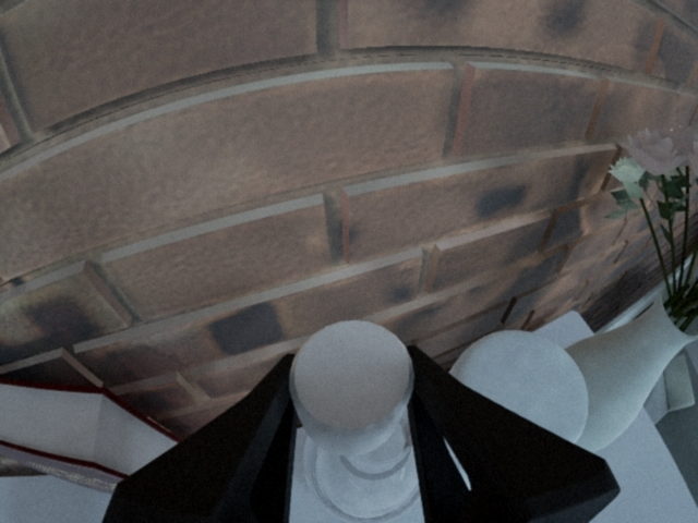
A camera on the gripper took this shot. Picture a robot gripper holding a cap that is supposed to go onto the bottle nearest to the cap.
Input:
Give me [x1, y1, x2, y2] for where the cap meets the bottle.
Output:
[250, 310, 460, 520]
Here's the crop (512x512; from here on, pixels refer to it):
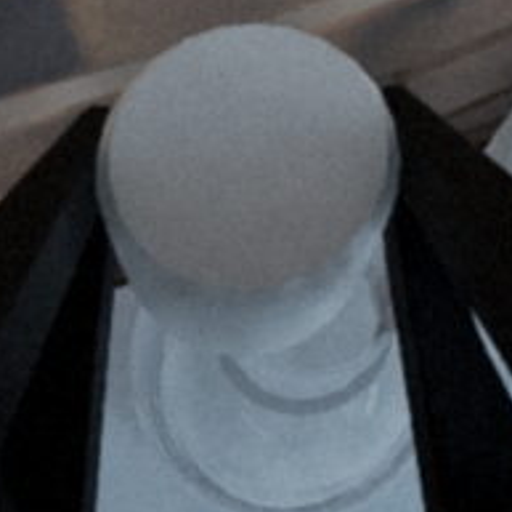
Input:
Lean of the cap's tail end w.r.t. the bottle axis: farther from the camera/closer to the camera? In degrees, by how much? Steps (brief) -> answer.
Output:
If it were straight, the cap would be seen about 19° from end-on
It's seen about 18° from end-on
Its tail end leans 19 - 18 = 1° closer to the camera, so its bottom points farther from the camera
=> Closer, 1°
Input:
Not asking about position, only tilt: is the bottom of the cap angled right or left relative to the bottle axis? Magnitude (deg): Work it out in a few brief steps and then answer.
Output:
Bottom at (246, 230)
20 mm back along its center line: (247, 180)
If it were straight, that would be at (244, 178)
The difference has a component of 3.0 px right
At about 8.1 px/mm, that's 3.0 / 8.1 = 0.4 mm
Its tail end leans asin(0.4 / 20) = 1° that way, so its bottom points left
=> Left, 1°
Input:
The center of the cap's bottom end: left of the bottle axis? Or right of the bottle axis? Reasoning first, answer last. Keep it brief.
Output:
Bottom at (246, 230), bottle at (311, 290)
Gap along the axis ≈ 29.1 mm
Pushed straight on, it lands at (247, 282)
Its miss has a component of 64.4 px left
Scale that way ≈ 5.74 px/mm
Offset = 64.4 / 5.74 = 11.2 mm
=> Left
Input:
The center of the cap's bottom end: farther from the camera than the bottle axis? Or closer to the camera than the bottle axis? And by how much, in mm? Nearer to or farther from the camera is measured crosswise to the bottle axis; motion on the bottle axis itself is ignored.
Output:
Farther, 0.4 mm
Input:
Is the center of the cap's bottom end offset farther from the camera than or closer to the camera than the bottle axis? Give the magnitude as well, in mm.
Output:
Farther, 0.4 mm
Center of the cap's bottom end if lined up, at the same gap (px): (323, 239)
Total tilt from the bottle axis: 1°
